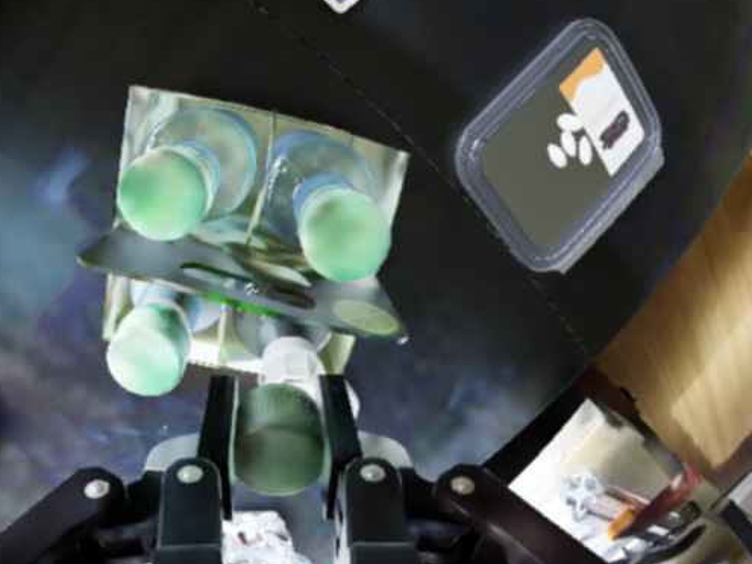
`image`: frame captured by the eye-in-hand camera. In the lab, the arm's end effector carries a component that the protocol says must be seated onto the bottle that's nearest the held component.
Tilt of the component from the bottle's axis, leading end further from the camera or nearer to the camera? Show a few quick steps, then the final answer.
Leading end at (277,419)
20 mm back along its center line: (278,462)
If it were straight, that would be at (279,466)
The difference has a component of 3.9 px nearer to the camera
At about 2.77 px/mm, that's 3.9 / 2.77 = 1.4 mm
Its rear end leans asin(1.4 / 20) = 4° that way, so its leading end points further from the camera
=> further

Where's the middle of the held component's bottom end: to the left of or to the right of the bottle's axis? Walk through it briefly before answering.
Leading end at (277,419), bottle at (293,400)
Gap along the axis ≈ 17.0 mm
Pushed straight on, it lands at (276,386)
Its miss has a component of 16.8 px to the left
Scale that way ≈ 3.08 px/mm
Offset = 16.8 / 3.08 = 5.5 mm
=> left

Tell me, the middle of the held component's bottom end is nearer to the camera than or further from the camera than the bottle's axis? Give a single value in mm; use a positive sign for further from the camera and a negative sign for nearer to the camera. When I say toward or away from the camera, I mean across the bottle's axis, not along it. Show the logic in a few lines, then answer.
Leading end at (277,419), bottle at (293,400)
Gap along the axis ≈ 17.0 mm
Pushed straight on, it lands at (276,386)
Its miss has a component of 14.7 px nearer to the camera
Scale that way ≈ 2.5 px/mm
Offset = 14.7 / 2.5 = 5.9 mm
=> -5.9

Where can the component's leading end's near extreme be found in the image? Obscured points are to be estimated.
(274,382)

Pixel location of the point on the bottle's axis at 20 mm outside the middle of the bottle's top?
(297,439)

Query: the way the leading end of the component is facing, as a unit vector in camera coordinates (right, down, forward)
[0.00, -0.32, 0.95]

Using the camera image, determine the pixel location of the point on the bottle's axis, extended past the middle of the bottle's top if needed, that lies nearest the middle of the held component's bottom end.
(297,433)
